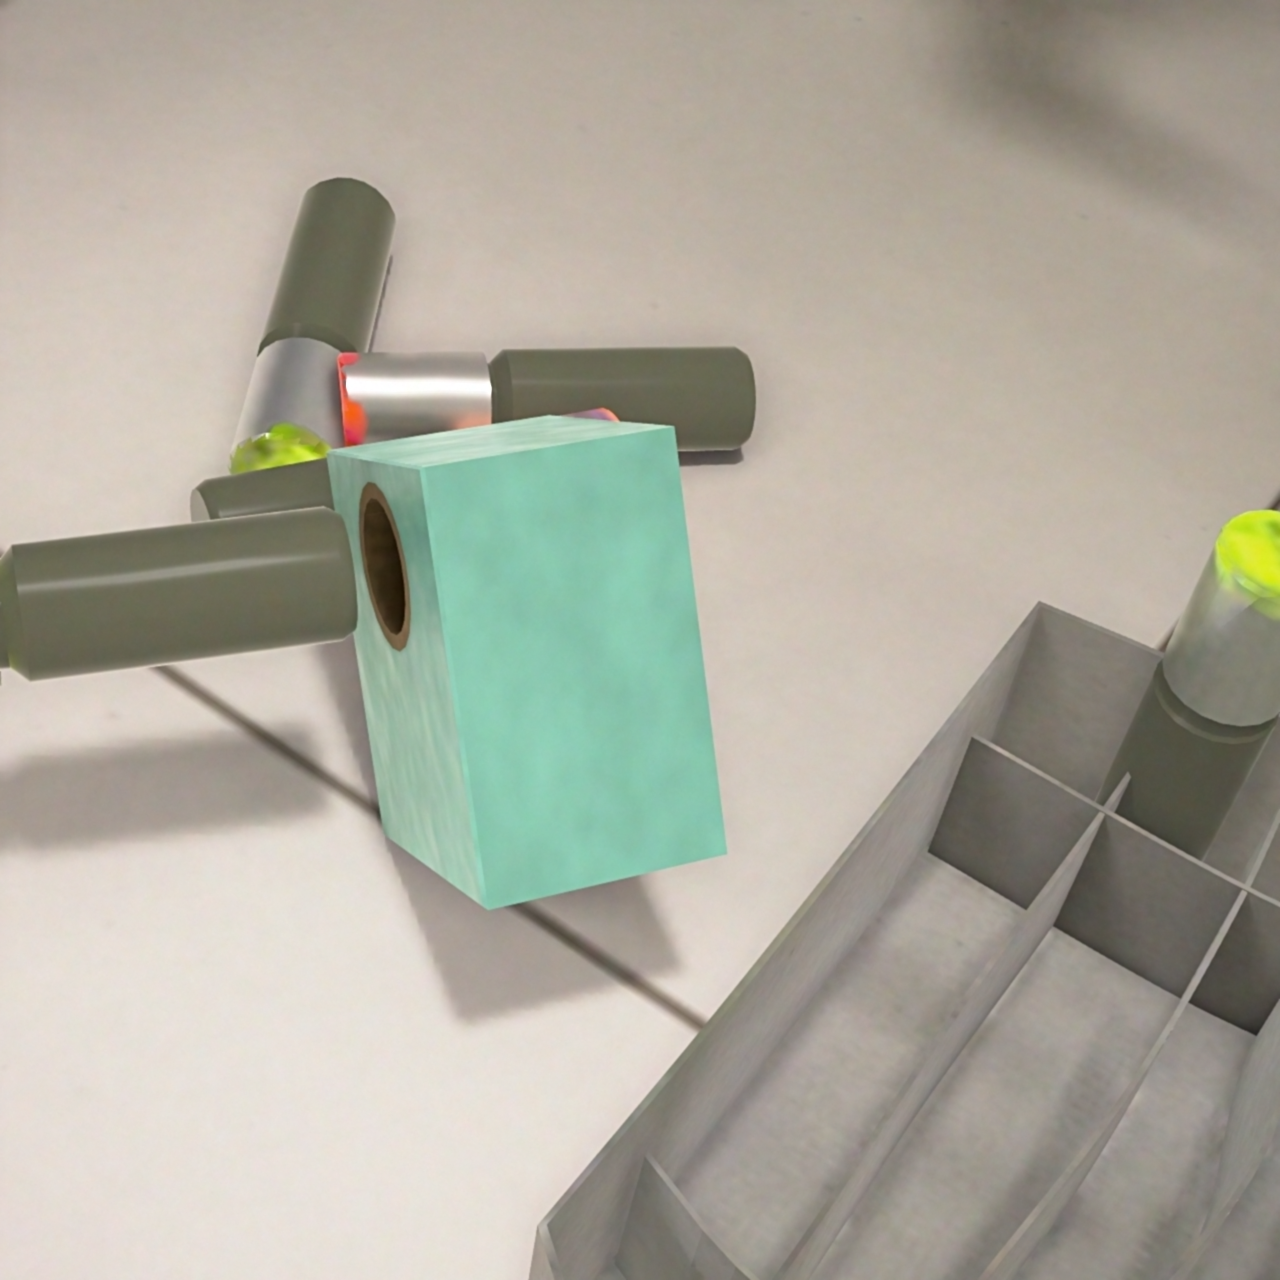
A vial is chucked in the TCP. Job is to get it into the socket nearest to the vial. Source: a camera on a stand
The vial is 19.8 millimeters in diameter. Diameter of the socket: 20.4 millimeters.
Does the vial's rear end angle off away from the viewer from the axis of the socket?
Yes

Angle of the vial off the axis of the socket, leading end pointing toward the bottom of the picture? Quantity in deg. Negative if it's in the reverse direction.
3

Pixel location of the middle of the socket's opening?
(384, 566)

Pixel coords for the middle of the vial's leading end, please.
(346, 571)

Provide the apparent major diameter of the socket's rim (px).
140

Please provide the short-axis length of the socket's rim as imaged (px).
35

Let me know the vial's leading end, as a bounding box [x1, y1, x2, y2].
[334, 507, 358, 635]

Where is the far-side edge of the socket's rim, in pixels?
(367, 569)

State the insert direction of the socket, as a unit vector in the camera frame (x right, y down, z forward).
[0.92, -0.18, 0.34]

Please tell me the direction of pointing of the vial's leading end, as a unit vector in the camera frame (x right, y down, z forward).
[0.96, -0.14, 0.25]

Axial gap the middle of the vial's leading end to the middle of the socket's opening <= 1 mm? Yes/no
No

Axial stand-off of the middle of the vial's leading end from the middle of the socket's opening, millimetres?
5.8 mm

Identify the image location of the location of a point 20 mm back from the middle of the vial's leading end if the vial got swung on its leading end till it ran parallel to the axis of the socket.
(212, 595)

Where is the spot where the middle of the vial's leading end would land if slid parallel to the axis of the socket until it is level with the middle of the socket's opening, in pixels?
(384, 565)

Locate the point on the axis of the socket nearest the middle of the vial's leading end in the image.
(346, 573)
